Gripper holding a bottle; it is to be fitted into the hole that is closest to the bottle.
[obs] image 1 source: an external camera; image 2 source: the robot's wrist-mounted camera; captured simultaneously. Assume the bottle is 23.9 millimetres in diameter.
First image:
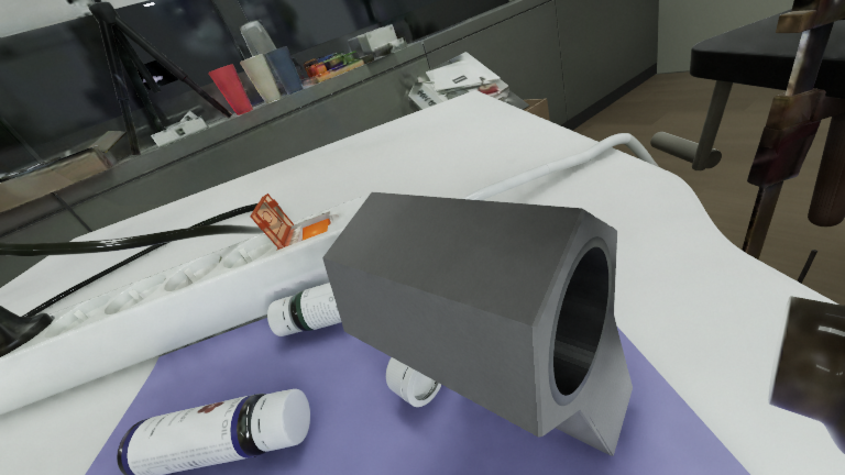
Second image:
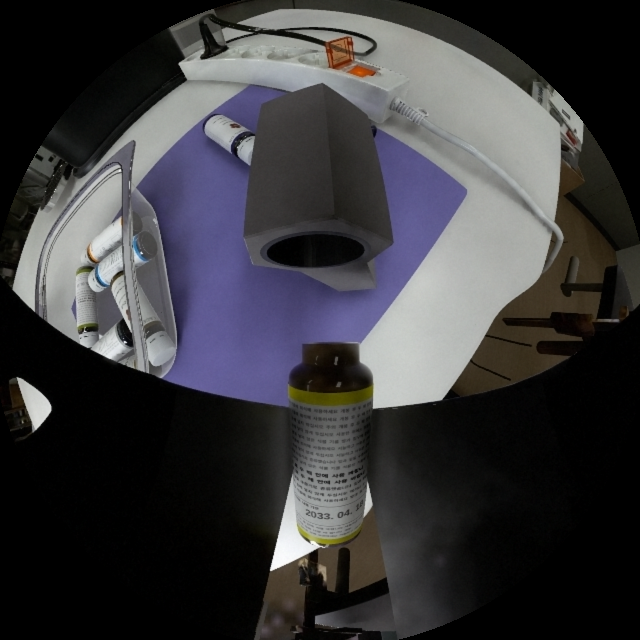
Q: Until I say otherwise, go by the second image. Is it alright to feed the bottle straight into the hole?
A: No. Move the bottle 3.2 mm to the left and 1.9 mm away from the viewer. Then slide it straight in.
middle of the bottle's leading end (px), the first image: (779, 349)
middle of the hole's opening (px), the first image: (584, 320)
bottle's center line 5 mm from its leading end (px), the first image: (831, 362)
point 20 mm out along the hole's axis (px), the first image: (718, 358)
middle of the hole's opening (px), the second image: (315, 253)
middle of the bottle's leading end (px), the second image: (330, 343)
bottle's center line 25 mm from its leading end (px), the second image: (330, 427)
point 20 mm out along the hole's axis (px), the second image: (318, 321)
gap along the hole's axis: 26.3 mm
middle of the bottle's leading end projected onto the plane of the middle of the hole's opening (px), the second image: (326, 251)
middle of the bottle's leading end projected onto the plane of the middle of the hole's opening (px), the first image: (590, 302)
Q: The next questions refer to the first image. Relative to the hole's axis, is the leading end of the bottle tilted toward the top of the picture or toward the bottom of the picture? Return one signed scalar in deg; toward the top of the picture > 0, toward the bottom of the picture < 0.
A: 1
